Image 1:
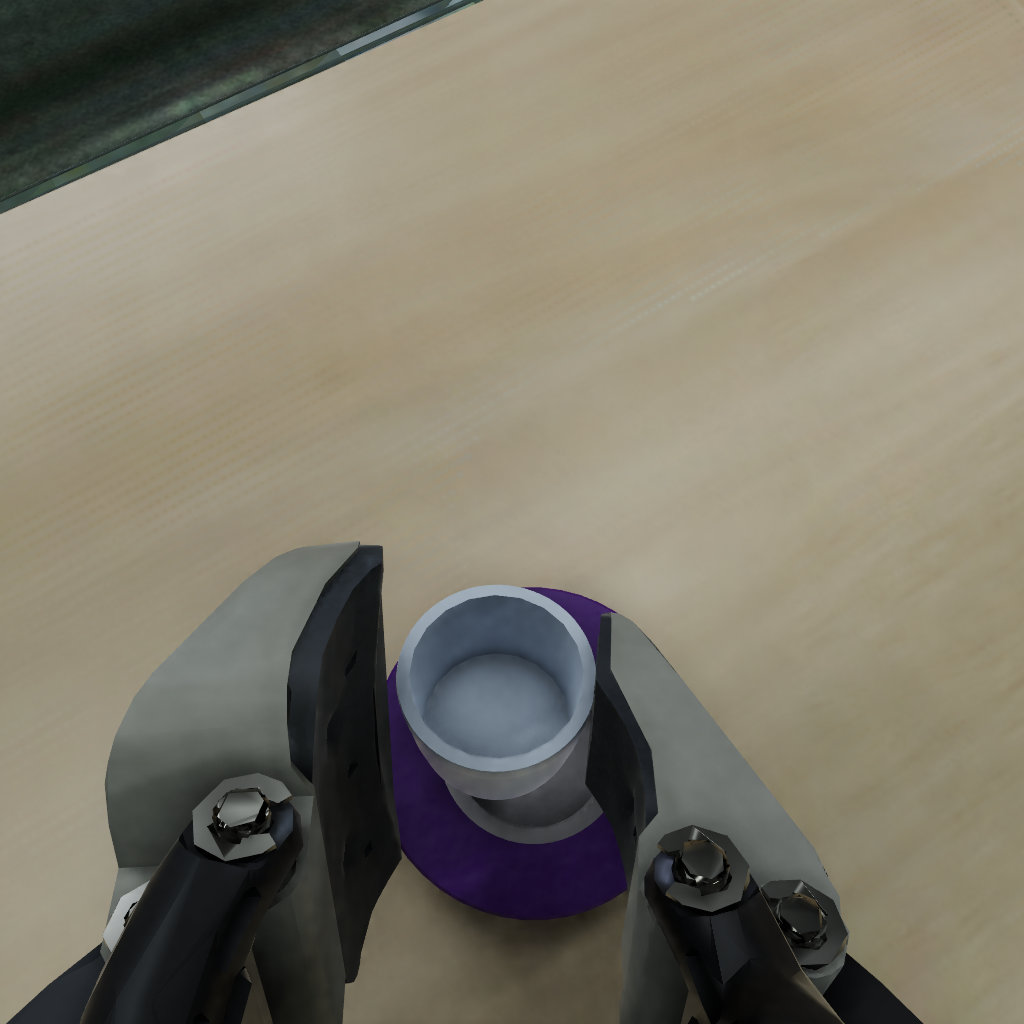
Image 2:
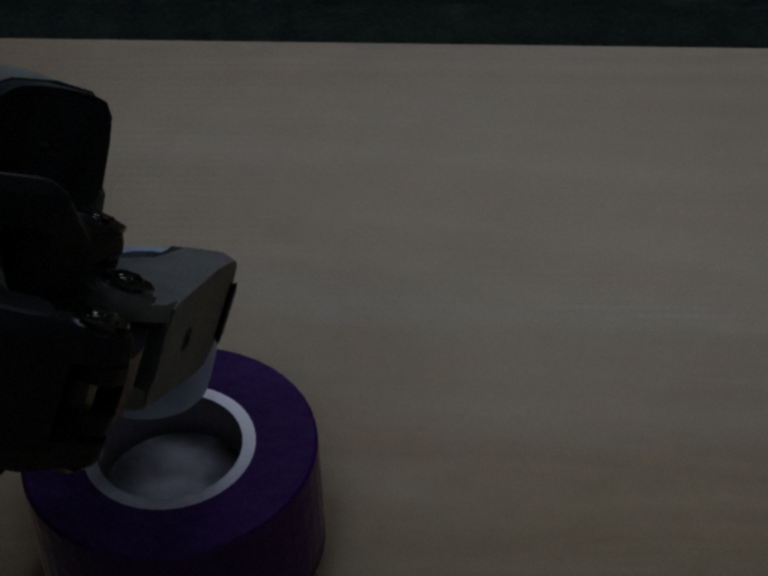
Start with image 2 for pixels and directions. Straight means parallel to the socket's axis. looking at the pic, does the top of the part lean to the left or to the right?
right

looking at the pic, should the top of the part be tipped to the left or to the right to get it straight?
left

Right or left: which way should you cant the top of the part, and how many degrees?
Left, 10 degrees

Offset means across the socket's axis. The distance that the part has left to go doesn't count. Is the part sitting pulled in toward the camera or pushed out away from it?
Pushed out away from the camera, 5.9 mm.

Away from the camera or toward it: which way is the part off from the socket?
away

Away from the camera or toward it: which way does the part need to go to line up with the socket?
toward

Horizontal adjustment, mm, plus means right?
3.1 mm

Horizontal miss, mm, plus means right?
-3.1 mm

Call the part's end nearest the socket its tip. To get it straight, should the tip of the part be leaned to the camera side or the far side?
Lean it 9° to the far side.

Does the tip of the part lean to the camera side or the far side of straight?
It leans to the camera side, by 9°.
